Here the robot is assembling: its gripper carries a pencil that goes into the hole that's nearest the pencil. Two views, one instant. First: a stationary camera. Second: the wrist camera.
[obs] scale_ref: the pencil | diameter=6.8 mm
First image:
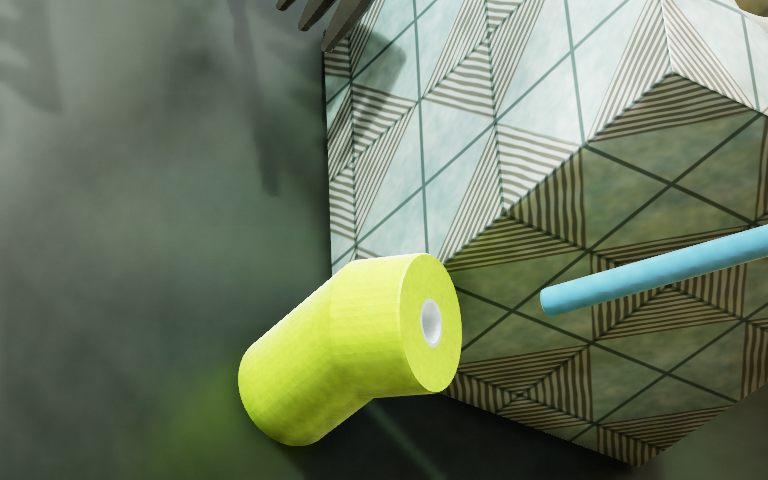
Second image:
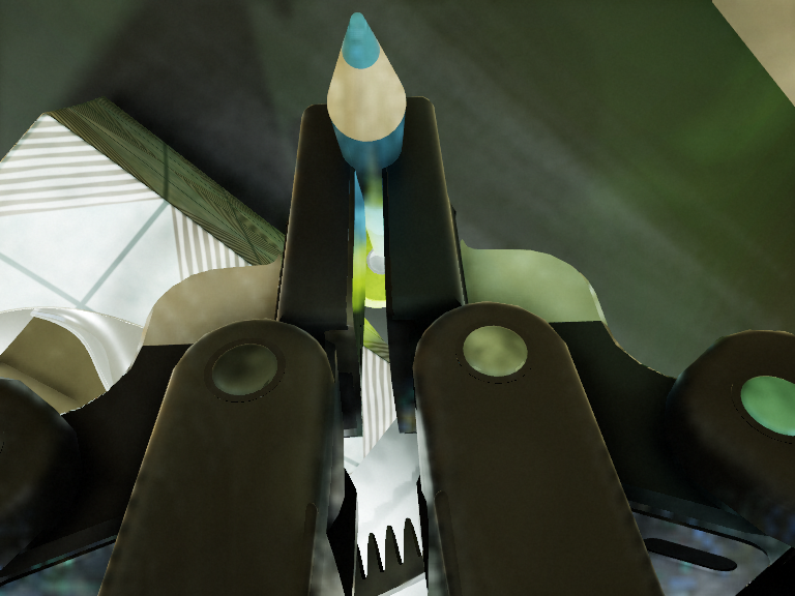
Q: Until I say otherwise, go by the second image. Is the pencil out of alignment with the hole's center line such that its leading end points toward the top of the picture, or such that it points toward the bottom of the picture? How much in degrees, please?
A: 9 degrees up
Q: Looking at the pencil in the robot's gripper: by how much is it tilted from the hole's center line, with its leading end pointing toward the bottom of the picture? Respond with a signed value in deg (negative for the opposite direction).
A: -9
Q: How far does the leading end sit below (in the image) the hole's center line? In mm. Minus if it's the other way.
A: 1.7
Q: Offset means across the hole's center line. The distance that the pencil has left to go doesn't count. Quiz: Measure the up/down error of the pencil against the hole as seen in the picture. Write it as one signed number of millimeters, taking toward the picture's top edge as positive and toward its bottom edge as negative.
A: -1.7 mm
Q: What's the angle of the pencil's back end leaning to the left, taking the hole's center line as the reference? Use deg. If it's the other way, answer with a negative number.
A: 7
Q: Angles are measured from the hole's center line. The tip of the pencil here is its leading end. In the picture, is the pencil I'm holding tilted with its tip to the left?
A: No
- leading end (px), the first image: [543, 303]
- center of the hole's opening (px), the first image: [431, 322]
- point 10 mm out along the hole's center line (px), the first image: [469, 319]
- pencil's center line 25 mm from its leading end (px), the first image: [646, 274]
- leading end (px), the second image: [382, 247]
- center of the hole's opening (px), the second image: [381, 260]
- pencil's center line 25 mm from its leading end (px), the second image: [382, 241]
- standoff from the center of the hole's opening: 28.1 mm
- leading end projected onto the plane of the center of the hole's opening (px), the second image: [375, 264]
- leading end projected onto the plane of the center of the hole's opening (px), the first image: [434, 314]
